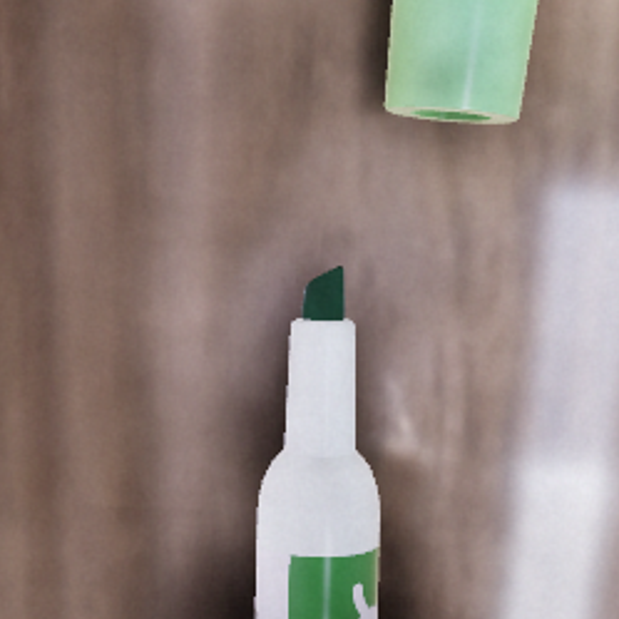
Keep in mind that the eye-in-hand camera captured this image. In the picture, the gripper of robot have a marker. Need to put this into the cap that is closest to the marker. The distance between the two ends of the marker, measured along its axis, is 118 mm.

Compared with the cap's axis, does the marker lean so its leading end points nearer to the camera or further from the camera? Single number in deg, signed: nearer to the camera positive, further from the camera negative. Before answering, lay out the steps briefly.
If it were straight, the marker would be seen about 92° from end-on
It's seen about 91° from end-on
Its tail end leans 92 - 91 = 1° nearer to the camera, so its leading end points further from the camera
=> -1
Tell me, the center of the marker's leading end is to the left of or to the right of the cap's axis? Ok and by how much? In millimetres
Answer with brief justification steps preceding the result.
Leading end at [331, 265], cap at [451, 115]
Gap along the axis ≈ 18.1 mm
Pushed straight in, it lands at [345, 106]
Its miss has a component of 105.6 px to the left
Scale that way ≈ 8.5 px/mm
Offset = 105.6 / 8.5 = 12.4 mm
=> 12.4 mm left
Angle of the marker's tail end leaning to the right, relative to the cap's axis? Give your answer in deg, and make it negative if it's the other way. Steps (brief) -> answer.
Leading end at [331, 265]
30 mm back along its center line: [325, 503]
If it were straight, that would be at [309, 502]
The difference has a component of 15.9 px to the right
At about 7.61 px/mm, that's 15.9 / 7.61 = 2.1 mm
Its tail end leans asin(2.1 / 30) = 4° that way, so its leading end points to the left
=> +4
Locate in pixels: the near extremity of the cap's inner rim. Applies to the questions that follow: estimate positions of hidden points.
[453, 111]
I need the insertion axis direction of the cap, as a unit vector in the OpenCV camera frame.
[0.09, -0.95, -0.31]
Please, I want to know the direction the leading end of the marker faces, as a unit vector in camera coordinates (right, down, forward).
[0.02, -0.95, -0.30]
